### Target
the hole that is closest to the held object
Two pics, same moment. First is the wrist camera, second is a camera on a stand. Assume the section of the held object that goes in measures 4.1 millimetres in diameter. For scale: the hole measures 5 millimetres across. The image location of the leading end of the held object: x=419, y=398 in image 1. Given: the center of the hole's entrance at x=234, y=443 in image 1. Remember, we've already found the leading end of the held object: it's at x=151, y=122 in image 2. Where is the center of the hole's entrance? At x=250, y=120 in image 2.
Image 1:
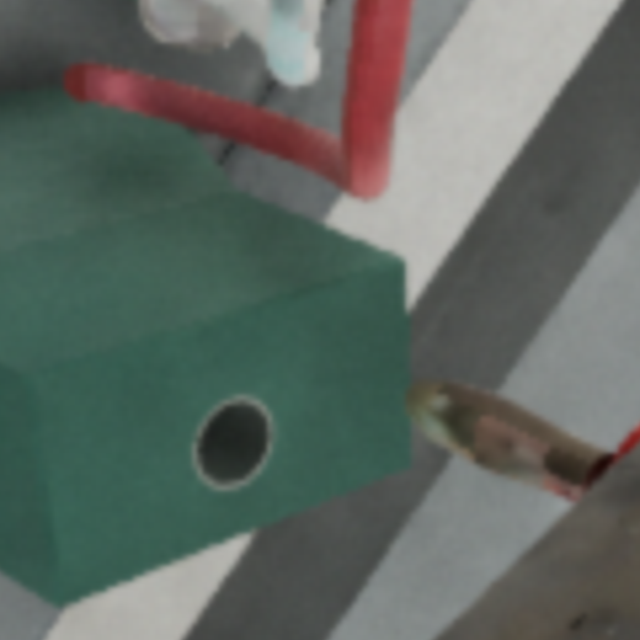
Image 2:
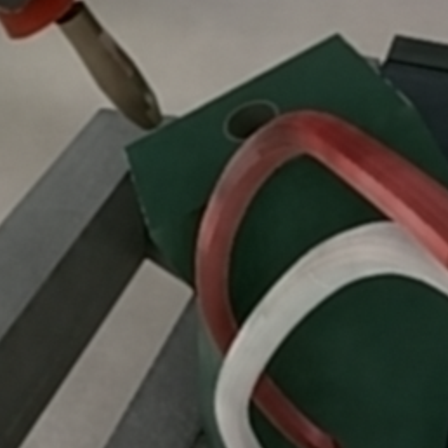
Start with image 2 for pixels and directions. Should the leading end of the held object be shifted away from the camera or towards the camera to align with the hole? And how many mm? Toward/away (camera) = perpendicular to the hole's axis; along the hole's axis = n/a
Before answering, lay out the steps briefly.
Image 2: leading end at x=151, y=122, hole at x=250, y=120
Image 1: leading end at x=419, y=398, hole at x=234, y=443
Let g be the gap along the axis, d the offset away from image 2's camera, and s the offset to the right in image 2
s ≈ -7.9 mm
In image 2 it looks 4.1 mm out along the axis: 0.79 g + 0.61 d + 0.04 s = 4.1
In image 1 it looks -7.2 mm across the axis (down is positive): 0.71 d + 0.71 s = -7.2
Solving: g = 7.3 mm, d = -2.2 mm
Answer: 2.2 mm away
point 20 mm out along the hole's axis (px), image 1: x=473, y=566
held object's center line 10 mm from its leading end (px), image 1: x=540, y=455
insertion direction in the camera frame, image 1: [-0.76, -0.36, 0.53]
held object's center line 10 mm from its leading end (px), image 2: x=98, y=47
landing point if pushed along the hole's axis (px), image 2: x=189, y=174
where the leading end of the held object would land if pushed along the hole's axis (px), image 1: x=337, y=360
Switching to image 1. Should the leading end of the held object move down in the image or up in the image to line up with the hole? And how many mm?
7.0 mm down
